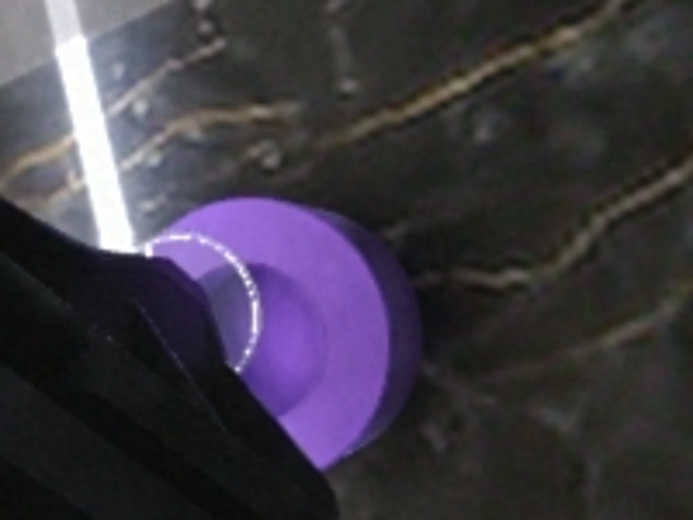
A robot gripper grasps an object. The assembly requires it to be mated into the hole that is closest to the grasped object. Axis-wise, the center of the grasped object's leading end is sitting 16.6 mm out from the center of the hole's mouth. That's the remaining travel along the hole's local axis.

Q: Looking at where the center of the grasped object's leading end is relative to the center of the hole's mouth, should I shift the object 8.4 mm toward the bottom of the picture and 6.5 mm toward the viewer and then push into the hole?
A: No. Swing the object's tail end 8° toward the top of the picture, pivoting on its leading end. Then make that move, and slide it straight in.
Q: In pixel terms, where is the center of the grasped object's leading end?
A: (183, 313)
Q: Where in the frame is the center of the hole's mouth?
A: (242, 343)
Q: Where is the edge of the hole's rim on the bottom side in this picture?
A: (250, 424)
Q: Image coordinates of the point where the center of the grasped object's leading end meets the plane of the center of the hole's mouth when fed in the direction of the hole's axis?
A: (213, 311)
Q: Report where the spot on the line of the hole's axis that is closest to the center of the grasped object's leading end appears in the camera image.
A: (213, 347)
